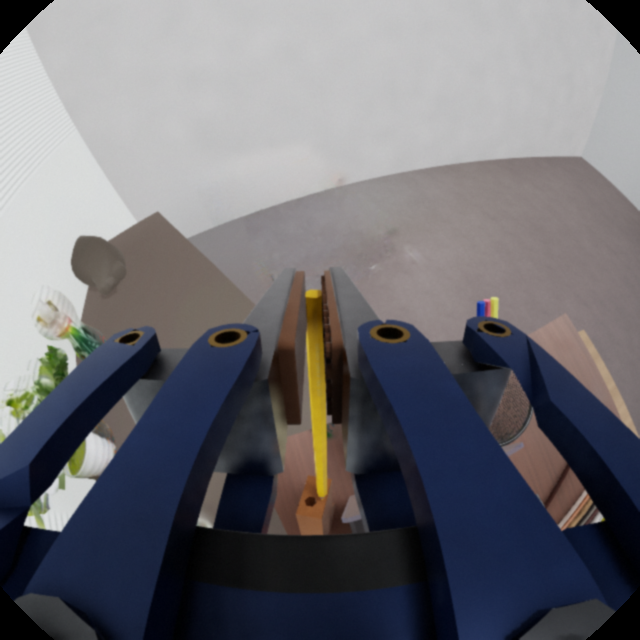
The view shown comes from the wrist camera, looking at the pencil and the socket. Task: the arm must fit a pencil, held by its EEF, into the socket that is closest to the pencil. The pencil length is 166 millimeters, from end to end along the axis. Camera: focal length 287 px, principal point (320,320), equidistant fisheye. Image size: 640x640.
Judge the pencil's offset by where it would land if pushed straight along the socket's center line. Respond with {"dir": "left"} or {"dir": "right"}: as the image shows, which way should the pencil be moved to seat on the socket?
{"dir": "left"}
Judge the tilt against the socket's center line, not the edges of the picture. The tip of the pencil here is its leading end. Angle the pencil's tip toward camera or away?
toward
